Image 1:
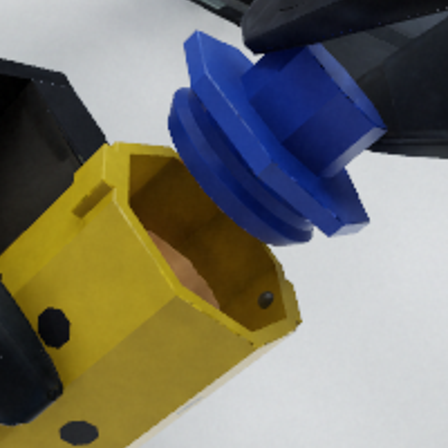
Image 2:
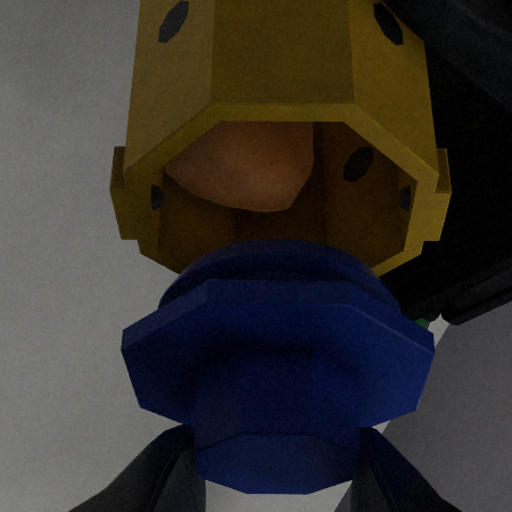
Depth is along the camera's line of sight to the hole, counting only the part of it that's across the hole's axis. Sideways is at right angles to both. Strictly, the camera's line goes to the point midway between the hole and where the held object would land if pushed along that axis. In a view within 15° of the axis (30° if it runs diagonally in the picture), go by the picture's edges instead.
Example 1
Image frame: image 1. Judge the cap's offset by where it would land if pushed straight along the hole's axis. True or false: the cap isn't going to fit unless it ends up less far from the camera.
True
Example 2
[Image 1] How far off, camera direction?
11.3 mm too far from the camera.
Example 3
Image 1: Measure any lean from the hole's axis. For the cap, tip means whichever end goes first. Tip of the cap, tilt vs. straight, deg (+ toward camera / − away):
2°
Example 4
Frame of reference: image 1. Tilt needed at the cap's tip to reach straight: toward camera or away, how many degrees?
Away, 2°
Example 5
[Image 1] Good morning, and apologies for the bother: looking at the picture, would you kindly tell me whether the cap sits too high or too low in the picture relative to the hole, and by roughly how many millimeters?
Too high, by 6.2 mm
